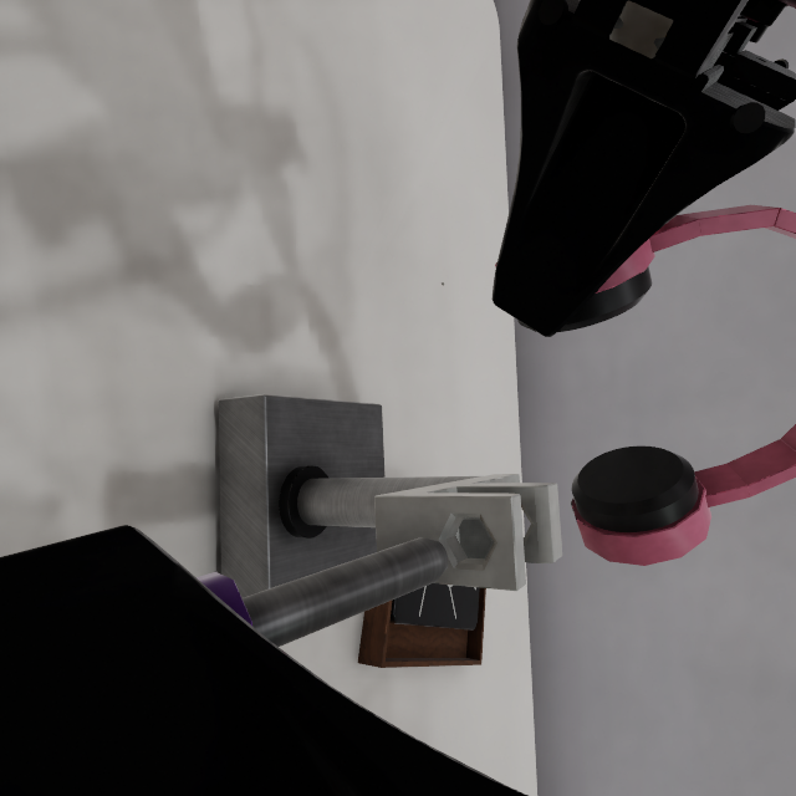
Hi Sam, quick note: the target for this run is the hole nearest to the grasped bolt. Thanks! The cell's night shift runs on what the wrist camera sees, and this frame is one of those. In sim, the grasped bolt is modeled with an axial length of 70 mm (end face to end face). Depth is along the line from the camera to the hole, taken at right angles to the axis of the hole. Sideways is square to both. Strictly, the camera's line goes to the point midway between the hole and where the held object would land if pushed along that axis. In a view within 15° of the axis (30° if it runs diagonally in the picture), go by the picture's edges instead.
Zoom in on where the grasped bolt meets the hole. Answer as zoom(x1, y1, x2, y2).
zoom(290, 360, 590, 660)
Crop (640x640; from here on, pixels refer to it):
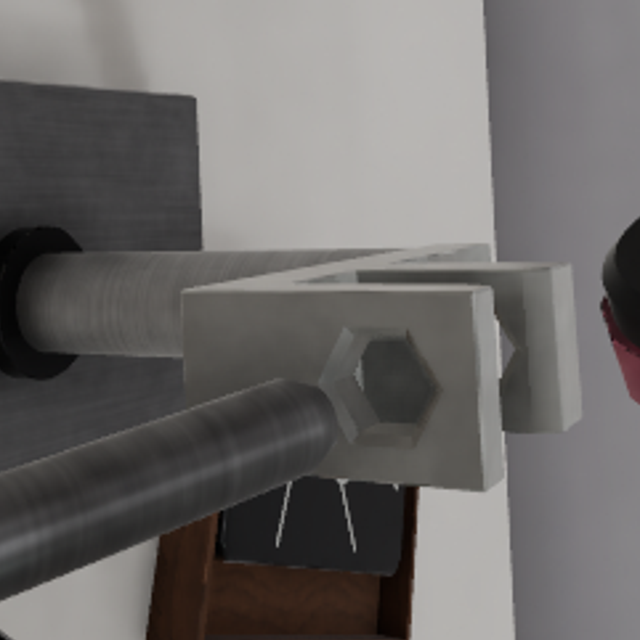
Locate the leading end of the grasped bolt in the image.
(317, 416)
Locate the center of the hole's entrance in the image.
(378, 386)
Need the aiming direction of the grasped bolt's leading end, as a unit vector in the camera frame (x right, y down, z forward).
[0.79, -0.10, 0.61]
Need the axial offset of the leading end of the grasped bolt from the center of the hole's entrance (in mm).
13.5
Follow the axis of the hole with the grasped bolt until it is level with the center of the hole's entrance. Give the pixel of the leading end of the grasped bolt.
(380, 389)
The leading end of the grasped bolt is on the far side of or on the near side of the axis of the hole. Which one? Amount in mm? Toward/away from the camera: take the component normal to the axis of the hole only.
0.1 mm to the near side
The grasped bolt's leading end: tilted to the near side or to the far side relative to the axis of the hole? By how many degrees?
23° to the near side
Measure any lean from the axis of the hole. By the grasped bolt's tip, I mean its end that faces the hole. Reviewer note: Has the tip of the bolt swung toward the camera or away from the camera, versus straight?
The tip has swung 23° toward the camera.
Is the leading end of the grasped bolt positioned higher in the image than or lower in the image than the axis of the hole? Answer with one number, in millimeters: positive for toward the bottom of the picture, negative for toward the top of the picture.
0.4
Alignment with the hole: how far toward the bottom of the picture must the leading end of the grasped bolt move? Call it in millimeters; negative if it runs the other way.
-0.4
